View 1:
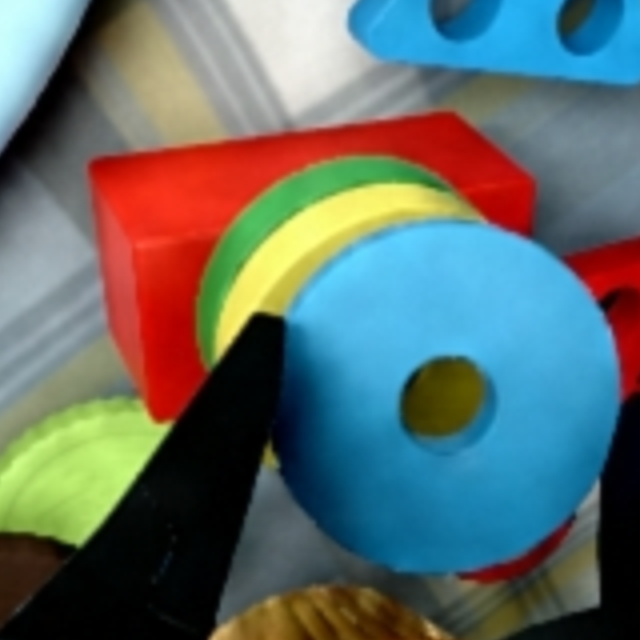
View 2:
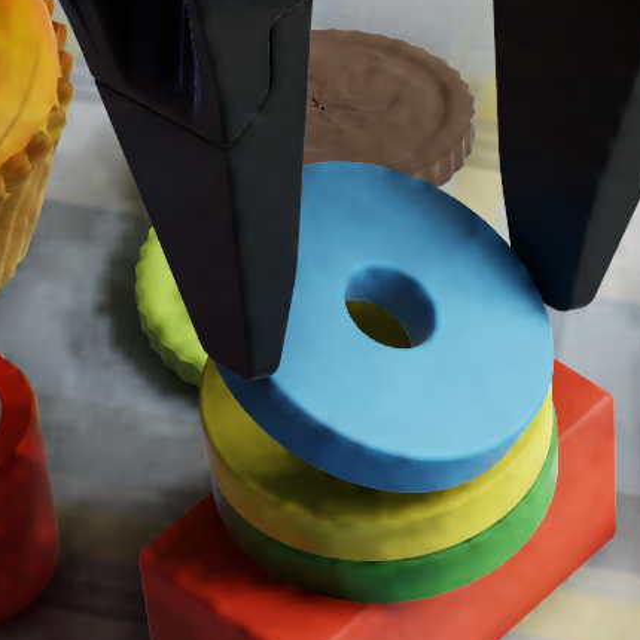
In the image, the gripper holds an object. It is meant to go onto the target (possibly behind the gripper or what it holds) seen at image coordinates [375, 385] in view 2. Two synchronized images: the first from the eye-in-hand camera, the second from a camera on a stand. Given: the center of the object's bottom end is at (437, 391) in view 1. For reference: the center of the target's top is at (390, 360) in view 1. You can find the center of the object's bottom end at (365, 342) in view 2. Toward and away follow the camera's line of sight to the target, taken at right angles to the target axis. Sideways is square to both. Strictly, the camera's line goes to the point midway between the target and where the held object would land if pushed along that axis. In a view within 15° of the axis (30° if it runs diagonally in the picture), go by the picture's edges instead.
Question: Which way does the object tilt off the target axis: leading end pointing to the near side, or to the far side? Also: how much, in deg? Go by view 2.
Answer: Far side, 6.4°
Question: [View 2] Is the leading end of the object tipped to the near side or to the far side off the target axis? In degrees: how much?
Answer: Far side, 6.4°
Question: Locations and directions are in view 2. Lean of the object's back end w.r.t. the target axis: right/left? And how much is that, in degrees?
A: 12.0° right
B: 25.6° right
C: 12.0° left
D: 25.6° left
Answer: B
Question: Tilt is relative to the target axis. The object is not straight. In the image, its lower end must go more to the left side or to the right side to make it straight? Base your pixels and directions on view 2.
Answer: right
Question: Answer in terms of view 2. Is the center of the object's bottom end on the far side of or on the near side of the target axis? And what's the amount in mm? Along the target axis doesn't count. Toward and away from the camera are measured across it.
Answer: Near side, 2.2 mm
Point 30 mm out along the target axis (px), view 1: (492, 491)
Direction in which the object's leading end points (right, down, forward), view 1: [-0.16, -0.25, 0.96]
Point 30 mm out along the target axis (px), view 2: (362, 218)
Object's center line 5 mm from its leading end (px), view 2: (381, 319)
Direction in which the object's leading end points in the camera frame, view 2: [-0.40, 0.57, 0.72]
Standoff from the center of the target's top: 10.5 mm
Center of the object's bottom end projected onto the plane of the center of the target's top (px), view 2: (370, 399)
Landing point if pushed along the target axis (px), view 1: (404, 350)
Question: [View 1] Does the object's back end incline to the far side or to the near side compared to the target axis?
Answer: Near side
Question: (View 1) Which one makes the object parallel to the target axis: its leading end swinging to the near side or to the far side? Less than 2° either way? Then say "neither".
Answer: Near side
